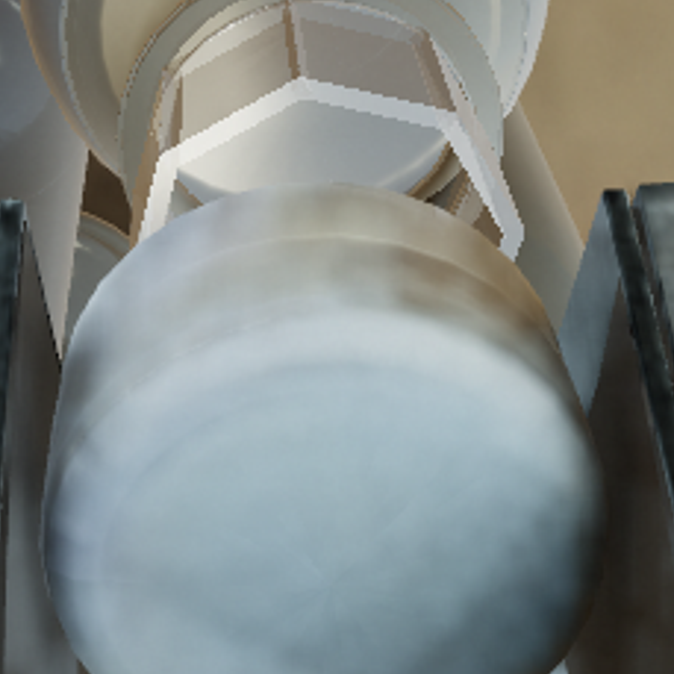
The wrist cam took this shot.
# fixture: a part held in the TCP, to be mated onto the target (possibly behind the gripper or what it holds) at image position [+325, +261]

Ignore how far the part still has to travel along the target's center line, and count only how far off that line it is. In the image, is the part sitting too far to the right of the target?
No
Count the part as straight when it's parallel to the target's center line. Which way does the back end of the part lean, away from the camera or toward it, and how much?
Toward the camera, 5 degrees.
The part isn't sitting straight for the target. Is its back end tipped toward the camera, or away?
Toward
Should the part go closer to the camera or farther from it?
Closer
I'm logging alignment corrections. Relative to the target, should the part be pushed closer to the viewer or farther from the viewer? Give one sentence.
It should be pushed closer to the viewer.
